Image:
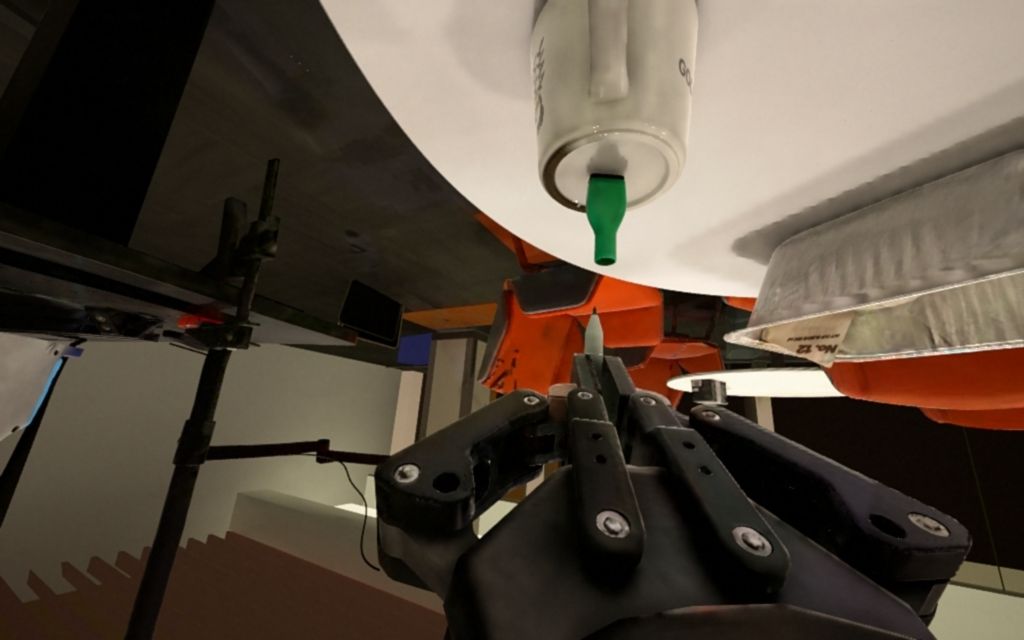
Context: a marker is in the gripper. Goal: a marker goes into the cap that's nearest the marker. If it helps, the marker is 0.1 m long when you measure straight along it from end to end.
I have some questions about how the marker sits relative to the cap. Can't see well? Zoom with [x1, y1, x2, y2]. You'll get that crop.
[520, 230, 660, 370]
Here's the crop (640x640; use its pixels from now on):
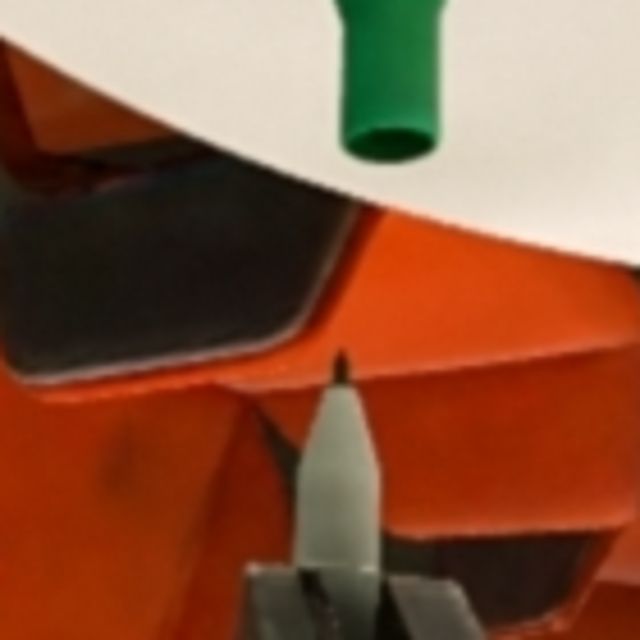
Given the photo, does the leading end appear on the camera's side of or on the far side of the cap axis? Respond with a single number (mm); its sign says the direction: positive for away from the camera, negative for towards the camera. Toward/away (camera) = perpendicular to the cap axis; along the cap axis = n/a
2.4
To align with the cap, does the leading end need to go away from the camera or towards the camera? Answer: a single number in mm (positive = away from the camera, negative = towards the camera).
-2.4
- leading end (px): (341, 345)
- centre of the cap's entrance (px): (390, 145)
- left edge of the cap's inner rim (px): (345, 146)
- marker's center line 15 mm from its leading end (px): (338, 481)
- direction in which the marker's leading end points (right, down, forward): [0.09, -0.96, 0.26]
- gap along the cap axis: 22.0 mm
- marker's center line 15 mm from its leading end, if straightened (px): (339, 481)
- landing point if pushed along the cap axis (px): (345, 155)
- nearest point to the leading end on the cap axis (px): (388, 338)
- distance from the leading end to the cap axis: 5.3 mm
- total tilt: 1°
